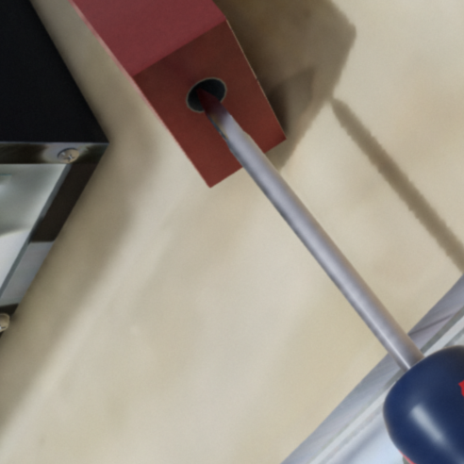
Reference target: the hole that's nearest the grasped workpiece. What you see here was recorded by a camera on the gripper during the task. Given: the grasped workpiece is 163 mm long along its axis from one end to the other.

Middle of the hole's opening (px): (206, 95)
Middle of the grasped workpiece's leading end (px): (197, 89)
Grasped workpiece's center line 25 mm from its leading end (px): (269, 181)
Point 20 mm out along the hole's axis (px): (261, 165)
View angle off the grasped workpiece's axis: 50.7°
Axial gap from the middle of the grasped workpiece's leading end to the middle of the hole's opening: 1 mm
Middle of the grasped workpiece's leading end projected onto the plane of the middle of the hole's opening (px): (195, 86)
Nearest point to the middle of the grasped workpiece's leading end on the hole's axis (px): (209, 98)
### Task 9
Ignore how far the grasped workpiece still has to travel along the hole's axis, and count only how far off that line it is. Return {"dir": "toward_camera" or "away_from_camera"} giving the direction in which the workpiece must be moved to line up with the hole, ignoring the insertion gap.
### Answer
{"dir": "away_from_camera"}
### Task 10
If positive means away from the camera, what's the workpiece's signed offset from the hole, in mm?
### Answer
-4 mm
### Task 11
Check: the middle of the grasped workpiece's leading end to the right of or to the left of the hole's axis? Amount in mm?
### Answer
1 mm left
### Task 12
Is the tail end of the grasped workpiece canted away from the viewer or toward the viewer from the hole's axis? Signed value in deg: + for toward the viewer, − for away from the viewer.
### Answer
-0.9
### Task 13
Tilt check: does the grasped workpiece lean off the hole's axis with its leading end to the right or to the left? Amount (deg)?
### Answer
0.2° left
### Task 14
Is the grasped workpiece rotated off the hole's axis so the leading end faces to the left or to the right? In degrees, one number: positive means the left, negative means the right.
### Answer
0.2
